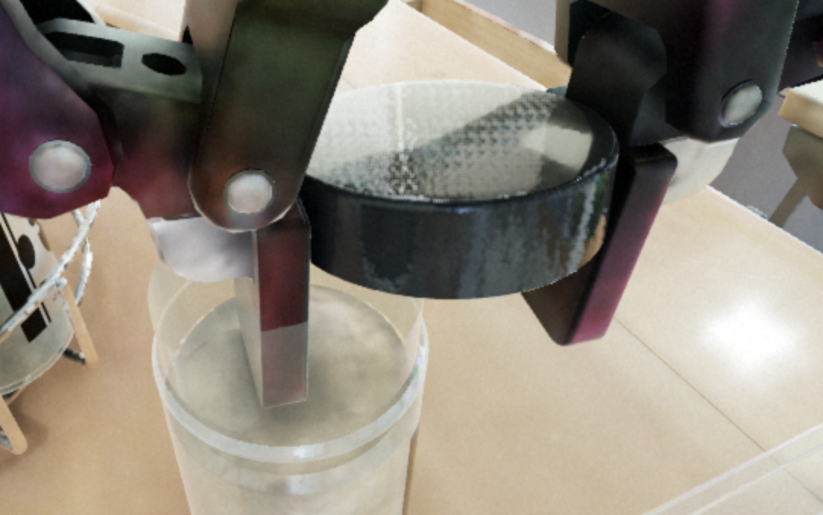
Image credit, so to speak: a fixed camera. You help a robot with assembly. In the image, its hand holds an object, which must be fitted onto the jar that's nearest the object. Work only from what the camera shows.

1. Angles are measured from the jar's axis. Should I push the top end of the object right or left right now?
Right

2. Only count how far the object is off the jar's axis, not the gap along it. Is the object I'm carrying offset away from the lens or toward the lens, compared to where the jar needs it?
It's offset away from the lens.

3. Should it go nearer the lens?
Yes

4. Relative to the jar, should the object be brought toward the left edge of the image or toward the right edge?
It should be brought toward the left edge.

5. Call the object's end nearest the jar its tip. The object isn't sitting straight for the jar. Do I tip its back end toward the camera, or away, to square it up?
Toward

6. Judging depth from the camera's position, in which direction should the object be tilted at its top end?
Toward the camera's position

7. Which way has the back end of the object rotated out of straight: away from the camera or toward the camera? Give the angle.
Away from the camera, 10°
